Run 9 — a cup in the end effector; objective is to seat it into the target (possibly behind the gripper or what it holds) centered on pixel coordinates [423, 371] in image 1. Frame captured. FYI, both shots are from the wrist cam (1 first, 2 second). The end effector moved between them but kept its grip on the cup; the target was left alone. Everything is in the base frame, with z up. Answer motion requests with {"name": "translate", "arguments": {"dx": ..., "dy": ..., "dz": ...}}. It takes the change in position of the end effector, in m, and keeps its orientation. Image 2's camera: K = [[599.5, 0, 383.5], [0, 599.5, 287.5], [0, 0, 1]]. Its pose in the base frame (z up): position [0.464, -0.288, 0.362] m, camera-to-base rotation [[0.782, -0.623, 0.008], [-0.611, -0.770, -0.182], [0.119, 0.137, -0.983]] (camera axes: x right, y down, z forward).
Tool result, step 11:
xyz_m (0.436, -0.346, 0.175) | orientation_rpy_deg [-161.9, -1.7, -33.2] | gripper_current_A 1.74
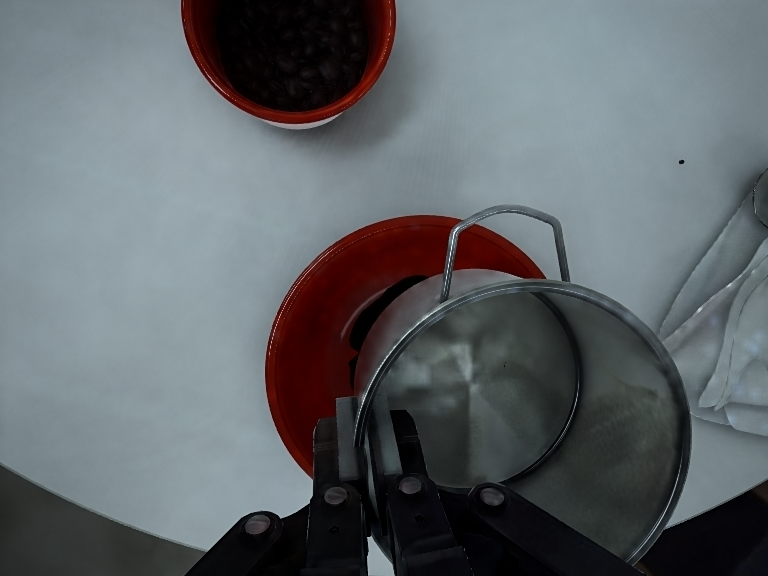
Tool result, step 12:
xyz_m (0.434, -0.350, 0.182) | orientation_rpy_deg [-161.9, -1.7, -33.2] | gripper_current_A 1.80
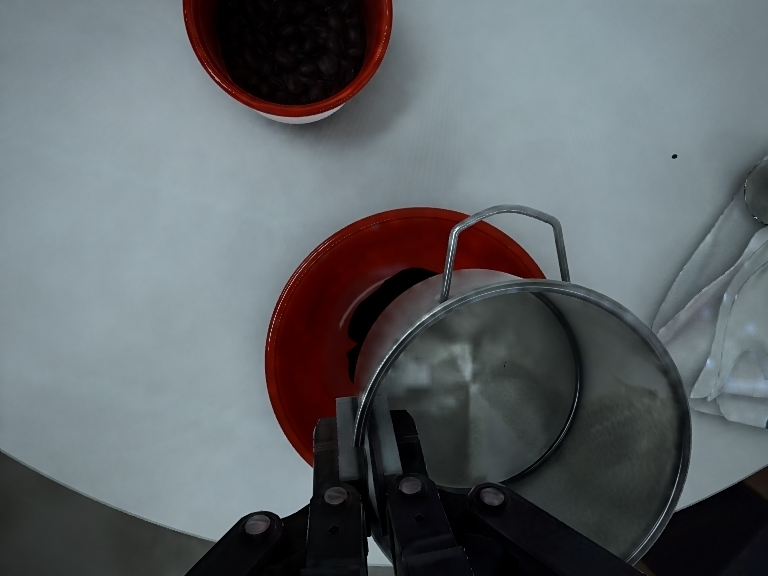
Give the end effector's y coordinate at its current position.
-0.350
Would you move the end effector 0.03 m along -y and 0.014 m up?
{"name": "translate", "arguments": {"dx": 0.000, "dy": -0.030, "dz": 0.014}}
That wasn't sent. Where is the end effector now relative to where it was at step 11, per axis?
(-0.002, -0.004, 0.007)
